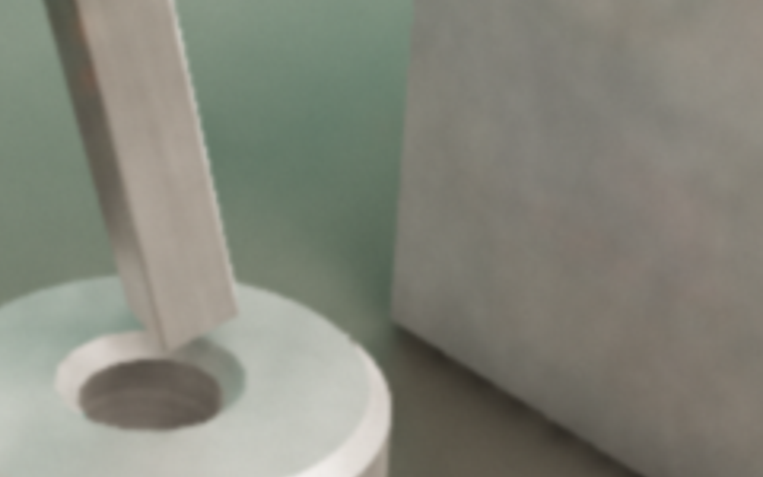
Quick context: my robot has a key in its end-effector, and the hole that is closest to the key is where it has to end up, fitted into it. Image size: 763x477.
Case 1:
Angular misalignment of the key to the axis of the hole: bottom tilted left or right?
Right
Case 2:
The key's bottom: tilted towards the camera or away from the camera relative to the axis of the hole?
Away
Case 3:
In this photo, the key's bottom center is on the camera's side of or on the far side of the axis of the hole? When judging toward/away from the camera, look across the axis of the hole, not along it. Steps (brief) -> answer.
Bottom at [184, 312], hole at [150, 378]
Gap along the axis ≈ 6.0 mm
Pushed straight in, it lands at [183, 368]
Its miss has a component of 10.0 px away from the camera
Scale that way ≈ 5.67 px/mm
Offset = 10.0 / 5.67 = 1.8 mm
So: Far side
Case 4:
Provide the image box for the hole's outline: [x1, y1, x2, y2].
[61, 333, 239, 427]
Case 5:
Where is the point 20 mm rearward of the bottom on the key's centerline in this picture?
[143, 148]
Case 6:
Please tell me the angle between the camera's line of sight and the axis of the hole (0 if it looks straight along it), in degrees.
58
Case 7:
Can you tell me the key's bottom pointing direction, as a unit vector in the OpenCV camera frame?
[0.21, 0.65, 0.73]
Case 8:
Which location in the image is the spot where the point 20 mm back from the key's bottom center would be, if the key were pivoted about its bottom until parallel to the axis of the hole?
[185, 108]
